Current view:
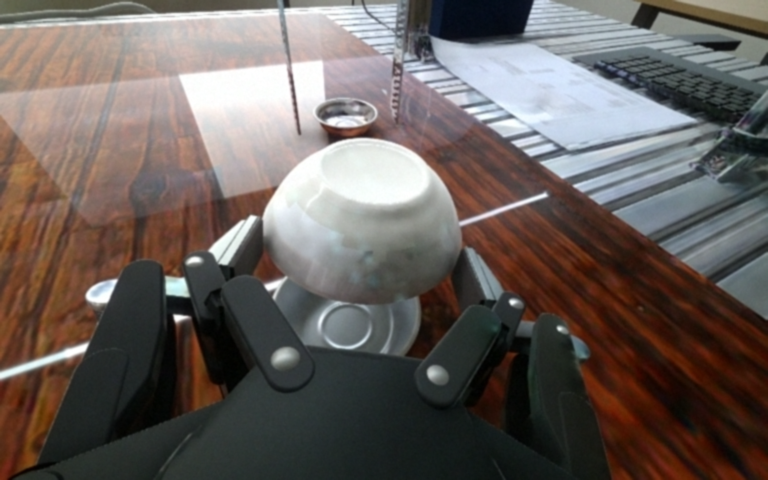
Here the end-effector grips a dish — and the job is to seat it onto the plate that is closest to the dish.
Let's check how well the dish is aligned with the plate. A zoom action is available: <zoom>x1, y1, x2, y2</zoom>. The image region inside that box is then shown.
<zoom>180, 110, 550, 480</zoom>
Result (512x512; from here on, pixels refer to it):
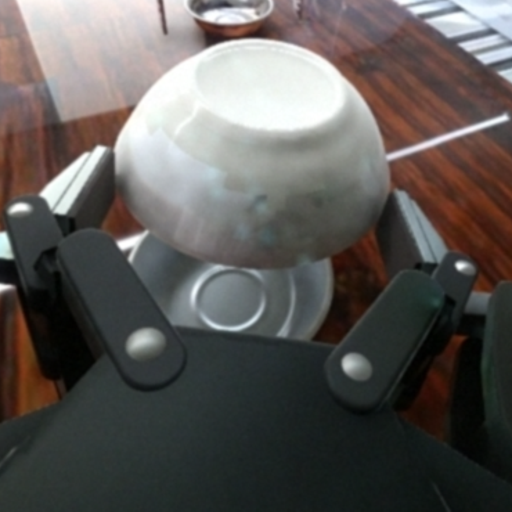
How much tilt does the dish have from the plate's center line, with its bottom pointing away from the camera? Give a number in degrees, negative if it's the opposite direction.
0
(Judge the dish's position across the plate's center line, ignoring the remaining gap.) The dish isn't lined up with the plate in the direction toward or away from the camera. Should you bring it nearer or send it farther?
Nearer
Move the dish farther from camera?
No
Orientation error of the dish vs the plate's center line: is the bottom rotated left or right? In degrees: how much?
5° left
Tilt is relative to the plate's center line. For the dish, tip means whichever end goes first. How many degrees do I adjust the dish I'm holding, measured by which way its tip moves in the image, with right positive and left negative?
5°
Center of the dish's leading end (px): (257, 154)
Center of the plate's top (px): (229, 269)
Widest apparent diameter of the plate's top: 213 px
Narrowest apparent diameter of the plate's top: 183 px
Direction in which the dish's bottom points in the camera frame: [-0.15, 0.69, 0.70]
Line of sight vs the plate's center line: 33°
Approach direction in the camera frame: [-0.06, 0.69, 0.72]
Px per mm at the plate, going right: 2.8
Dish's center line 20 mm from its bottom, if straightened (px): (258, 111)
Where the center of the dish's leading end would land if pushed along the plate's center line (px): (256, 205)
